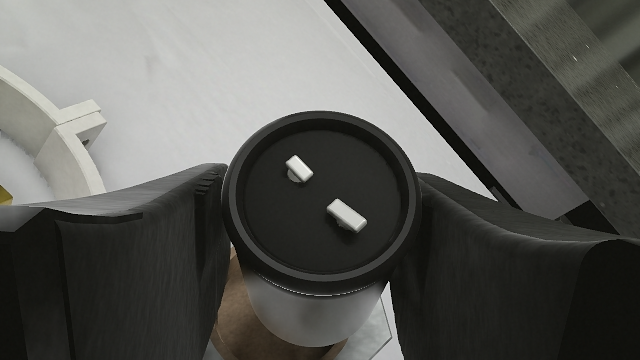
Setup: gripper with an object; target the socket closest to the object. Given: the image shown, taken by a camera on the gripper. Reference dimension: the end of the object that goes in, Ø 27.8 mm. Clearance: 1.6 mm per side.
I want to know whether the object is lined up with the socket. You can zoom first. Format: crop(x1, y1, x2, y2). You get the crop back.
crop(150, 40, 470, 360)
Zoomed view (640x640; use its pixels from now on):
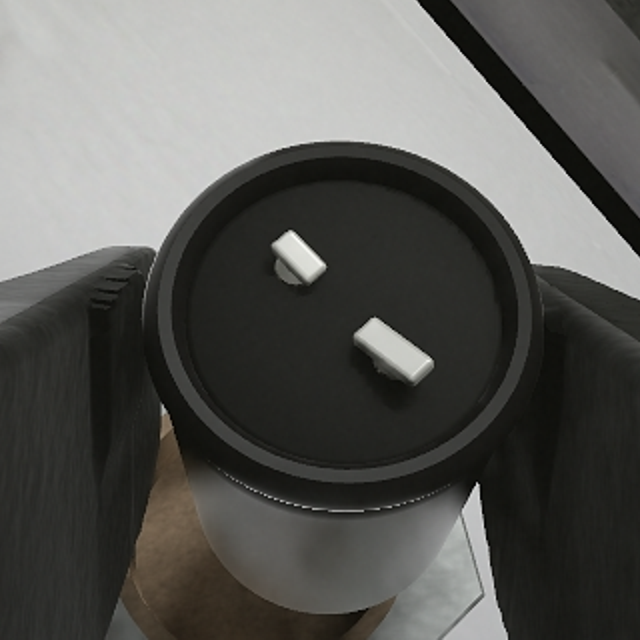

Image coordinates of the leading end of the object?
(326, 483)

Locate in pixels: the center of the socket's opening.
(261, 522)

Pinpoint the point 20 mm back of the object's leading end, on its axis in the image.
(333, 419)

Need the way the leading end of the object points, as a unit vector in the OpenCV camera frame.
[-0.04, 0.46, 0.89]

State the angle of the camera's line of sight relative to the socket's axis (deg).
13

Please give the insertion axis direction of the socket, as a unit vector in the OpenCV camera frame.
[-0.06, 0.43, 0.90]

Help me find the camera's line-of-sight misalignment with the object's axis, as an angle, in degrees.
17

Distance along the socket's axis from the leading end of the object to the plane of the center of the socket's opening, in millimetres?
Unclear from nearly end-on: probably 6 to 19 mm. A side view would settle it.

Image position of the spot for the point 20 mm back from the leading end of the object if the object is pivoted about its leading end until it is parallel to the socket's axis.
(337, 426)

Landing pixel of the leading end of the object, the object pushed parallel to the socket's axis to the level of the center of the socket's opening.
(321, 505)

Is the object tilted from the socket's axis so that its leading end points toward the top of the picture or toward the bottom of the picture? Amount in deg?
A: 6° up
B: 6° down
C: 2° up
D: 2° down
D

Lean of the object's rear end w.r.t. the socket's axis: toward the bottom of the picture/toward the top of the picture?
up

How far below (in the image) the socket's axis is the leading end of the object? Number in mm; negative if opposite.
-2.0
